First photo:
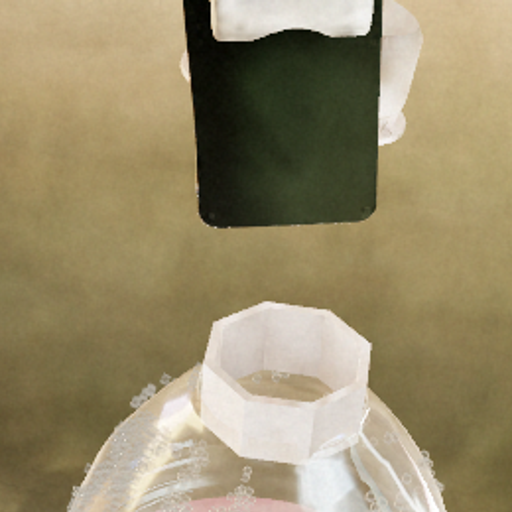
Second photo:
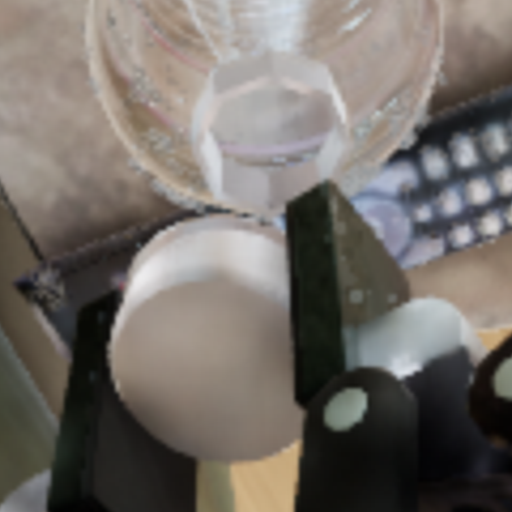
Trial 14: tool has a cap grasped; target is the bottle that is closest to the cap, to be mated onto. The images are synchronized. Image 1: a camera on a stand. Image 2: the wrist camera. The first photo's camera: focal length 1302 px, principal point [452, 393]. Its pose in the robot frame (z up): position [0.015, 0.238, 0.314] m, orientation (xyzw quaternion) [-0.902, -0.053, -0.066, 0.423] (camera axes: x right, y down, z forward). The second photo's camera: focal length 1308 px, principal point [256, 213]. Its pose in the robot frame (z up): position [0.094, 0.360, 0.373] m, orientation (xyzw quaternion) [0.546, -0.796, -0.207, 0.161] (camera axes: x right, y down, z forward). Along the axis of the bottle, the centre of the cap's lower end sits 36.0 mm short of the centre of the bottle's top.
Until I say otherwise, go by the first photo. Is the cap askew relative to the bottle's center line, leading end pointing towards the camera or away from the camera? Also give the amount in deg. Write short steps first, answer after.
If it were straight, the cap would be seen about 62° from end-on
It's seen about 72° from end-on
Its rear end leans 72 - 62 = 10° away from the camera, so its leading end points towards the camera
So: 10° towards
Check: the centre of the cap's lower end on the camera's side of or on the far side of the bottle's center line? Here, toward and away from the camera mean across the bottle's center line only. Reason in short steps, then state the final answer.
The first photo: leading end at [293, 97], bottle at [289, 353]
The second photo: leading end at [234, 317], bottle at [272, 147]
Let g be the gap along the axis, d the offset away from the first photo's camera, and s the offset to the right in the first photo
s ≈ -3.0 mm
In the first photo it looks 33.5 mm out along the axis: 0.78 g + 0.63 d + 0.01 s = 33.5
In the second photo it looks -7.0 mm across the axis (right is positive): -0.94 d - 0.35 s = -7.0
Solving: g = 36.1 mm, d = 8.6 mm
So: Far side
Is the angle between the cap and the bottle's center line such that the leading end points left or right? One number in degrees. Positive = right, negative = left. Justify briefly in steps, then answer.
Leading end at [293, 97]
10 mm back along its center line: [313, 24]
If it were straight, that would be at [300, 26]
The difference has a component of 12.7 px right
At about 7.96 px/mm, that's 12.7 / 7.96 = 1.6 mm
Its rear end leans asin(1.6 / 10) = 9° that way, so its leading end points left
So: -9
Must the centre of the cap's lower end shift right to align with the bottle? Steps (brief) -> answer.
Leading end at [293, 97], bottle at [289, 353]
Gap along the axis ≈ 36.0 mm
Pushed straight on, it lands at [272, 315]
Its miss has a component of 20.8 px left
Scale that way ≈ 6.9 px/mm
Offset = 20.8 / 6.9 = 3.0 mm
So: Yes
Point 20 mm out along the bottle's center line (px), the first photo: [302, 238]
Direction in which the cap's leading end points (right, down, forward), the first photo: [-0.31, 0.83, 0.47]
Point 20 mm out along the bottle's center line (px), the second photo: [278, 213]
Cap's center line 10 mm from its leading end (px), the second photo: [217, 357]
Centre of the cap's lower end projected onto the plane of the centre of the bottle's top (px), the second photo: [230, 184]
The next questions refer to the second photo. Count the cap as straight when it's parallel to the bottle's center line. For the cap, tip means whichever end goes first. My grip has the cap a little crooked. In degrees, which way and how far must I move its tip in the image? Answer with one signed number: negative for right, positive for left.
12°
